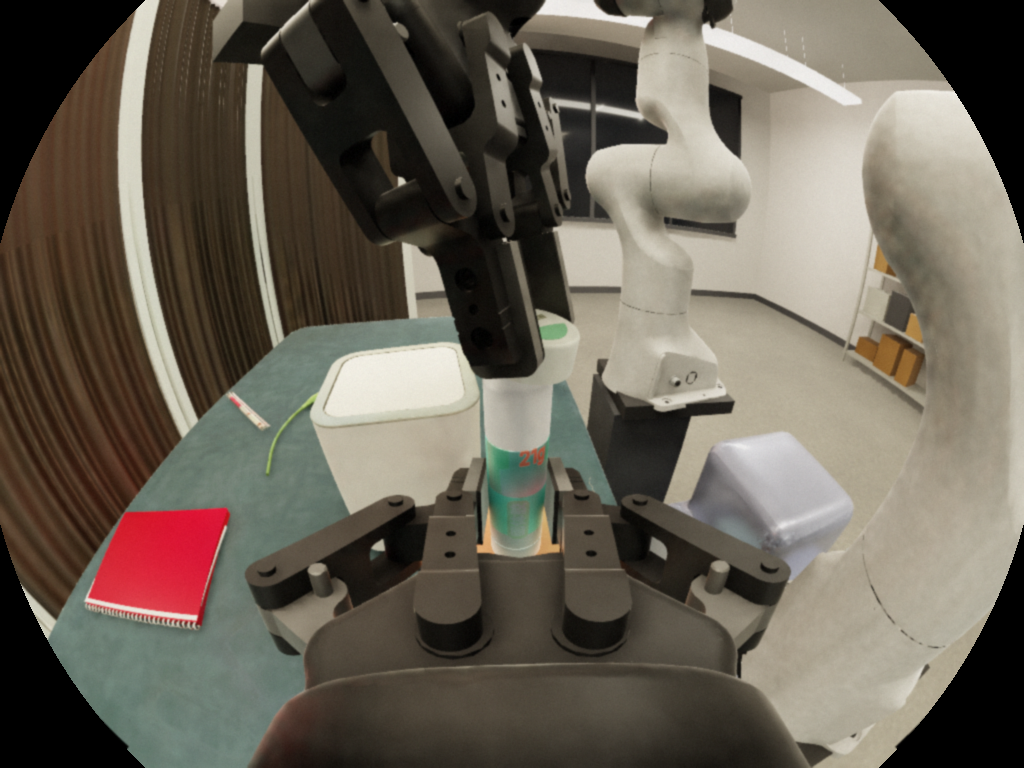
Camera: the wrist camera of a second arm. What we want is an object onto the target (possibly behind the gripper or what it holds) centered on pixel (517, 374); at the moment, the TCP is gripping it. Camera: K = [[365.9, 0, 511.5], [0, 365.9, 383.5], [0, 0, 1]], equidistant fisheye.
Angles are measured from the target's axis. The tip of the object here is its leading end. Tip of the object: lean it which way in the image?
Right
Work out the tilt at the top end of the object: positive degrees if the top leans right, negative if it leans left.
+9°
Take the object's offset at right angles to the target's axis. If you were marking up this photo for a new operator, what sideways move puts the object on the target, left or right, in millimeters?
Left, 3.3 mm
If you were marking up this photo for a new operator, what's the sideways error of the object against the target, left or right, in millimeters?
Right, 3.3 mm
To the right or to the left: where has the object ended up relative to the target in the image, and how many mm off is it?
To the right, 3.3 mm
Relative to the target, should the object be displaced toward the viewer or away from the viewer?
Toward the viewer
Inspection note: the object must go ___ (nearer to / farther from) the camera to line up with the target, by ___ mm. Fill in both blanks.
Nearer to, 2.7 mm
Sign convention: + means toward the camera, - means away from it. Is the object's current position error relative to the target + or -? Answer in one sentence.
The error is -.
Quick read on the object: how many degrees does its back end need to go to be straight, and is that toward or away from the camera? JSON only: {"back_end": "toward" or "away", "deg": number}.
{"back_end": "away", "deg": 4}
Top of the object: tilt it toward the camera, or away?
Away
